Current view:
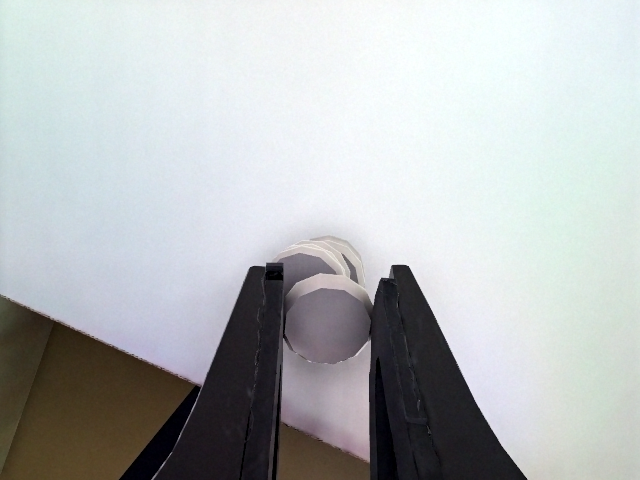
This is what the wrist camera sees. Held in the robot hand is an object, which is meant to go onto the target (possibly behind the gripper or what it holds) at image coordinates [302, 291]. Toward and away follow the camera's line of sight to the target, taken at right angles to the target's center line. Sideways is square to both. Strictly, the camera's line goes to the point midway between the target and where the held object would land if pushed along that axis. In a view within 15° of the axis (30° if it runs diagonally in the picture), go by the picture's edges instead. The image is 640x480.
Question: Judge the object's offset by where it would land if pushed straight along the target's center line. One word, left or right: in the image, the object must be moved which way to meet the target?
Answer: left
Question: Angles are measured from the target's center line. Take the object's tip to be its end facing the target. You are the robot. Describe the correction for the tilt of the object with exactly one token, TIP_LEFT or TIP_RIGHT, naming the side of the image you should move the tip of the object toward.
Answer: TIP_RIGHT
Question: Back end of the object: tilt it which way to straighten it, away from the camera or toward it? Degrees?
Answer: Toward the camera, 6°
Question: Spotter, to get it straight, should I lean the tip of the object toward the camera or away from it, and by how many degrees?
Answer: Away from the camera, 6°
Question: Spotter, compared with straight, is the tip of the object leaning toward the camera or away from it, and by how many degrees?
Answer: Toward the camera, 6°
